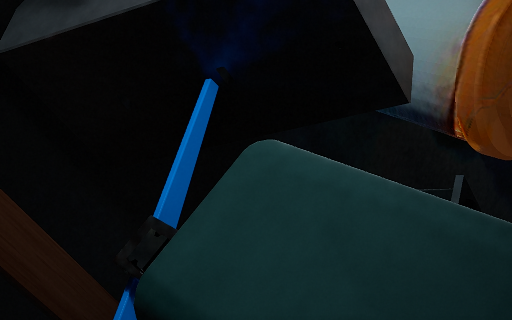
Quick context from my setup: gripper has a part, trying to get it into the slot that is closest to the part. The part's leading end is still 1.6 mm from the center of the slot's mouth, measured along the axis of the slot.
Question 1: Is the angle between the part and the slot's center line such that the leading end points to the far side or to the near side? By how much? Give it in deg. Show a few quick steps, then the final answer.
If it were straight, the part would be seen about 48° from end-on
It's seen about 52° from end-on
Its tail end leans 52 - 48 = 4° to the far side, so its leading end points to the near side
Answer: Near side, 4 deg
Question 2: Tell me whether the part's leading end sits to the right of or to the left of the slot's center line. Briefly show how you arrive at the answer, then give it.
Leading end at [212, 81], slot at [225, 75]
Gap along the axis ≈ 1.6 mm
Pushed straight in, it lands at [213, 78]
Its miss has a component of 10.6 px left
Scale that way ≈ 2.82 px/mm
Offset = 10.6 / 2.82 = 3.8 mm
Answer: Left
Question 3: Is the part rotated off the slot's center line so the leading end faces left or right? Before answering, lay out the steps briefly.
Leading end at [212, 81]
50 mm back along its center line: [172, 198]
If it were straight, that would be at [182, 194]
The difference has a component of 8.2 px left
At about 3.13 px/mm, that's 8.2 / 3.13 = 2.6 mm
Its tail end leans asin(2.6 / 50) = 3° that way, so its leading end points right
Answer: Right
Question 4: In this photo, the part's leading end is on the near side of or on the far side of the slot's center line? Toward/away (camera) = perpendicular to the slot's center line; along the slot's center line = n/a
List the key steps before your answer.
Leading end at [212, 81], slot at [225, 75]
Gap along the axis ≈ 1.6 mm
Pushed straight in, it lands at [213, 78]
Its miss has a component of 6.4 px to the far side
Scale that way ≈ 1.91 px/mm
Offset = 6.4 / 1.91 = 3.4 mm
Answer: Far side
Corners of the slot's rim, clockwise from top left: [215, 68], [223, 66], [235, 81], [226, 84]
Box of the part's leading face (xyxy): [206, 76, 218, 87]
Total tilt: 5 deg
